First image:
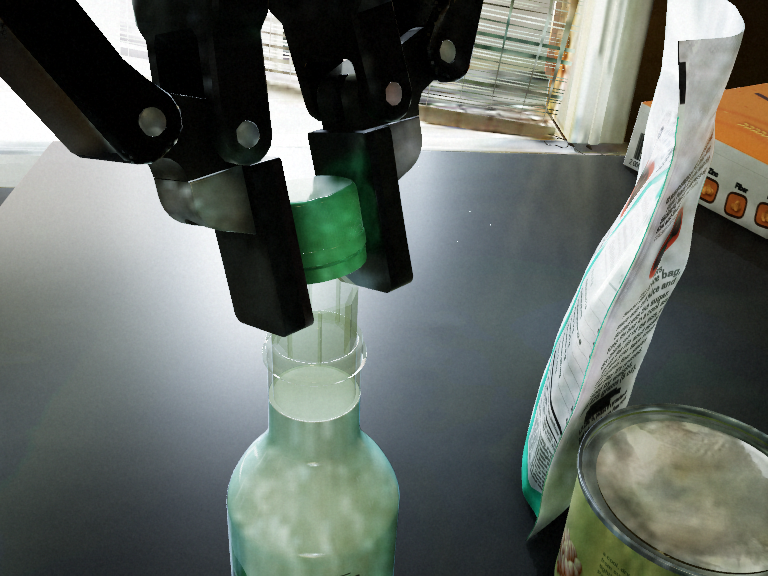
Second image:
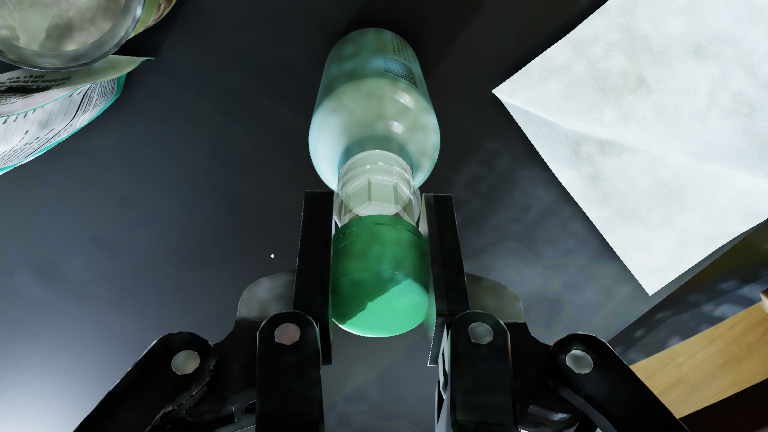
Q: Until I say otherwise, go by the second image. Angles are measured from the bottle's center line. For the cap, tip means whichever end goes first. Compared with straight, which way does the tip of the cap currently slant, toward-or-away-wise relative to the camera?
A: Toward the camera
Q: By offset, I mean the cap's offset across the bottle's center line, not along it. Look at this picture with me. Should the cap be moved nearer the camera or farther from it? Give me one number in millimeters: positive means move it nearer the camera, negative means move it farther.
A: +0.6 mm
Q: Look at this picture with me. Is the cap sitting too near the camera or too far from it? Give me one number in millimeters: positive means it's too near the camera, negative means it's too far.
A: -0.6 mm
